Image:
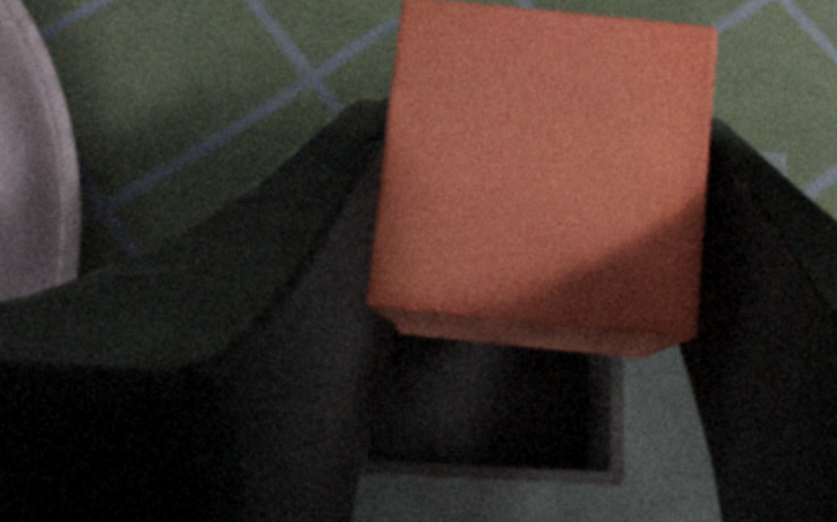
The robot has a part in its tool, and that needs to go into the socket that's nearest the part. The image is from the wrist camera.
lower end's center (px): (534, 226)
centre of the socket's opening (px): (489, 342)
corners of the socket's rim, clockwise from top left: (377, 220), (611, 236), (610, 471), (355, 459)
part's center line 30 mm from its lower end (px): (543, 172)
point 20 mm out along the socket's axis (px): (499, 306)
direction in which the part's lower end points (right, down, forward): [-0.01, 0.17, 0.99]
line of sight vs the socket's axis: 14°
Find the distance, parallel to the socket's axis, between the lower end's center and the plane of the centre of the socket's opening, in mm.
Hard to tell when looking along the axis: about 0 to 10 mm. A look from the side would help.
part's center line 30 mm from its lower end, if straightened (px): (561, 134)
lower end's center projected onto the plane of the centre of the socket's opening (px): (528, 243)
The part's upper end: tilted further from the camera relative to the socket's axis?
no
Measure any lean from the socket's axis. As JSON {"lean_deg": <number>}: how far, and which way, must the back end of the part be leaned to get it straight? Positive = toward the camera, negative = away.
{"lean_deg": -10}
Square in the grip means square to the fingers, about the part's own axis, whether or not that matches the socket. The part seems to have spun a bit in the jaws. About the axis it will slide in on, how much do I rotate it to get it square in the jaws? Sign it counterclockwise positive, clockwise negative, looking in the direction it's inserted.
2°
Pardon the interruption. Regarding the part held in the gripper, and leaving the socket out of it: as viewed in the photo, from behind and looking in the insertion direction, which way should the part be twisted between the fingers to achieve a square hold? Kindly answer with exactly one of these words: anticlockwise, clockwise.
anticlockwise
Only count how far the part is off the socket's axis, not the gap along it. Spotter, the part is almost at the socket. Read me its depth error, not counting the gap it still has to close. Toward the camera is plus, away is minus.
-16.5 mm
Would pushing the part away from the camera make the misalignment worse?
Yes
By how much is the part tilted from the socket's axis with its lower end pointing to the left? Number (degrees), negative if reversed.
-2
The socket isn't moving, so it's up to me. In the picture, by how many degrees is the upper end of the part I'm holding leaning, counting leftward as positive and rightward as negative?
2°
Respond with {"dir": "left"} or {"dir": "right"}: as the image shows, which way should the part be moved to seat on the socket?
{"dir": "left"}
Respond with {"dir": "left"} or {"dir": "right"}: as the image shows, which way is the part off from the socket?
{"dir": "right"}
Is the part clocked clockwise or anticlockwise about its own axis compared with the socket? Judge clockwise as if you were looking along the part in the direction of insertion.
clockwise
